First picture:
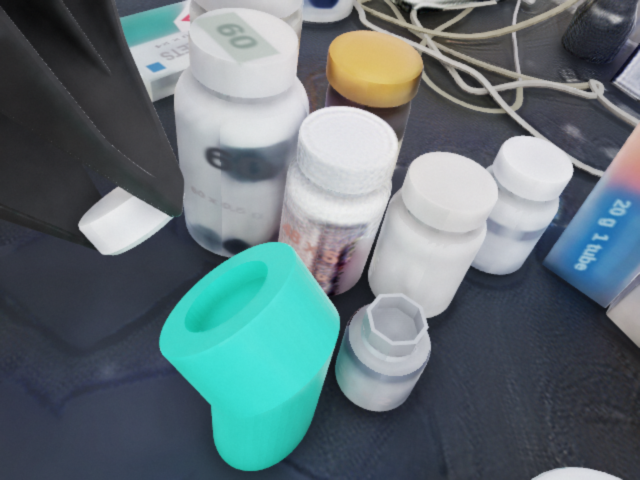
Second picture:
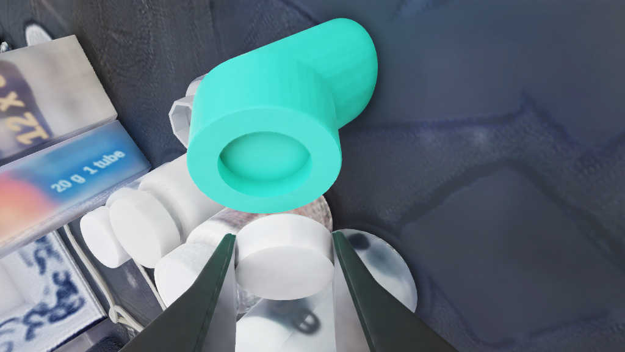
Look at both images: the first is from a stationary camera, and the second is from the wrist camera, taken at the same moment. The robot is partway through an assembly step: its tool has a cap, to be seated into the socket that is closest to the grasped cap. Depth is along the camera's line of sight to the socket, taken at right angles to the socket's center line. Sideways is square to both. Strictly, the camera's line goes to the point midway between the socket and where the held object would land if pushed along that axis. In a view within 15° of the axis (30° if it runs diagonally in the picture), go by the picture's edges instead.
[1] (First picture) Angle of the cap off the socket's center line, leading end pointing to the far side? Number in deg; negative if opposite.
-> 1

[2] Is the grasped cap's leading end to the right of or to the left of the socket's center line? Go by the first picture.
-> Left

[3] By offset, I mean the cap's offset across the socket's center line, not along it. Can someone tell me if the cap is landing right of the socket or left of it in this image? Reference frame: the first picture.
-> It's landing left of it.
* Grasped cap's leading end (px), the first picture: (146, 226)
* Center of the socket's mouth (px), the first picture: (225, 294)
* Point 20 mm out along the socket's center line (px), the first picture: (184, 244)
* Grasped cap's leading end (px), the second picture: (283, 240)
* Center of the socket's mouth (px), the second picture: (265, 166)
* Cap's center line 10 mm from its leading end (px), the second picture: (284, 272)
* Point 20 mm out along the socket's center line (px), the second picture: (266, 216)
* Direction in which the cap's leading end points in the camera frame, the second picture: [-0.05, -0.74, 0.67]
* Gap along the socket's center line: 29.9 mm
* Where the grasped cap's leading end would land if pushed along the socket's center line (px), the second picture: (280, 162)
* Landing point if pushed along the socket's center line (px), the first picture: (211, 302)

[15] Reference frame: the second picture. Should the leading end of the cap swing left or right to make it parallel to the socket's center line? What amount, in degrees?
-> 1° left
